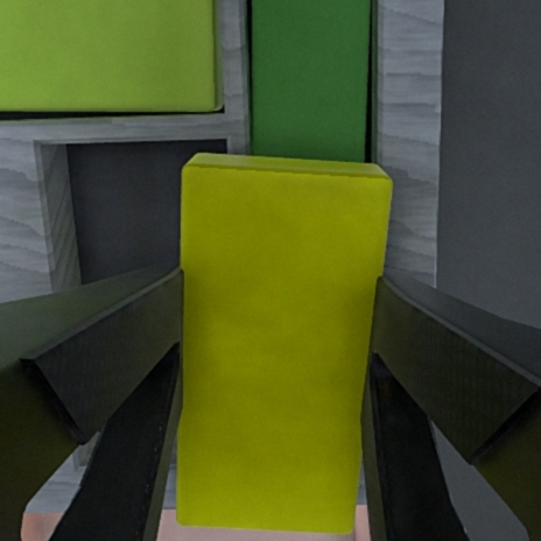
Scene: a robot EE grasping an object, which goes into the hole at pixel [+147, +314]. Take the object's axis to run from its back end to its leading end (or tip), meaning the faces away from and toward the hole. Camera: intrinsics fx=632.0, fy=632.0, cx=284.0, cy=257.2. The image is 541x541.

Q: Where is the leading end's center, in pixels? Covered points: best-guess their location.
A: (276,332)

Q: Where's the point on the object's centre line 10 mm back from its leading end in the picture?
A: (275,359)

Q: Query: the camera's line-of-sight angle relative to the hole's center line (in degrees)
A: 23°

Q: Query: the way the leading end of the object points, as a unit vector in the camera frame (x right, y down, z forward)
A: [0.00, -0.29, 0.96]

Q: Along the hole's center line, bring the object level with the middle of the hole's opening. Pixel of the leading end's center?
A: (276,317)

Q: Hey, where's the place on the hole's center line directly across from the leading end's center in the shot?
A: (137,330)

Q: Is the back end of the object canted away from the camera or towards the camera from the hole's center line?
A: away

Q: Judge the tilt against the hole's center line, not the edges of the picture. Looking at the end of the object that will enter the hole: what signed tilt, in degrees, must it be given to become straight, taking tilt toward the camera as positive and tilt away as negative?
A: -2°

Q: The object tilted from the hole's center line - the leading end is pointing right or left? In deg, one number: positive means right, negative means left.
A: -1

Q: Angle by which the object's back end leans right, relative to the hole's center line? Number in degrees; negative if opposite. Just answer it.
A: 1

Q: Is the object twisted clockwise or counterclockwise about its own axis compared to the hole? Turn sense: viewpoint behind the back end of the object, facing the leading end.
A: clockwise

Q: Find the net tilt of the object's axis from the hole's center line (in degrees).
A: 3°
